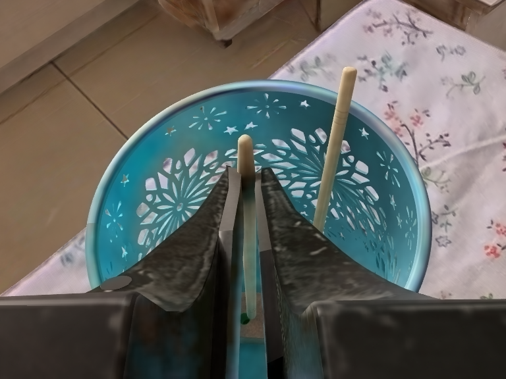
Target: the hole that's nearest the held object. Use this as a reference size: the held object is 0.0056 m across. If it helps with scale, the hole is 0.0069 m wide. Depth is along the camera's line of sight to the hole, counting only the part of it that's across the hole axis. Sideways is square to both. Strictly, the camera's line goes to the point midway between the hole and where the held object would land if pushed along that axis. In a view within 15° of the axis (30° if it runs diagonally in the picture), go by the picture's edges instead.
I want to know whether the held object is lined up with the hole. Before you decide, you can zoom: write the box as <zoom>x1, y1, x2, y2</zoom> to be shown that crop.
<zoom>190, 270, 290, 370</zoom>
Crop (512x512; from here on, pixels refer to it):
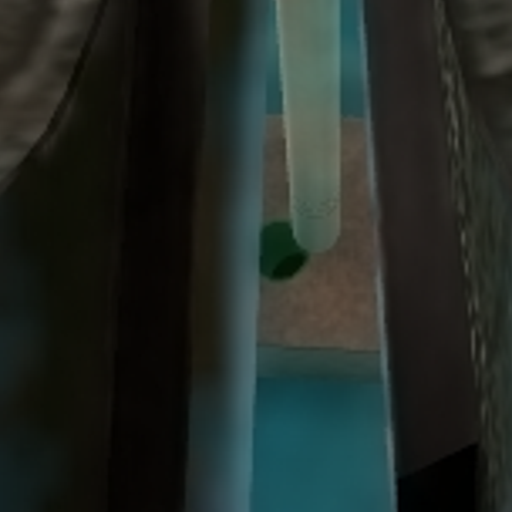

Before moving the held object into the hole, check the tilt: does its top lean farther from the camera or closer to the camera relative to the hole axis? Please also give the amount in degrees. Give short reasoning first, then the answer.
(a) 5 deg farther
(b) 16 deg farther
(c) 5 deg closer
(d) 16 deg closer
Leading end at (316, 230)
50 mm back along its center line: (312, 113)
If it were straight, that would be at (247, 101)
The difference has a component of 42.5 px closer to the camera
At about 9.35 px/mm, that's 42.5 / 9.35 = 4.5 mm
Its top leans asin(4.5 / 50) = 5° that way, so its leading end points farther from the camera
Final answer: c

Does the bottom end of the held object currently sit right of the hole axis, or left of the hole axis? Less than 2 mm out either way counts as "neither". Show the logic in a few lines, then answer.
Leading end at (316, 230), hole at (279, 250)
Gap along the axis ≈ 5.7 mm
Pushed straight in, it lands at (323, 243)
Its miss has a component of 41.6 px right
Scale that way ≈ 8.27 px/mm
Offset = 41.6 / 8.27 = 5.0 mm
Final answer: Right

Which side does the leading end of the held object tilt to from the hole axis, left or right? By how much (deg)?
Left, 6 deg
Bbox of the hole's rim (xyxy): [251, 222, 307, 278]
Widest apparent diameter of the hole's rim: 58 px
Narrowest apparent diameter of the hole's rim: 55 px
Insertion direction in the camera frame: [0.14, 0.49, 0.86]
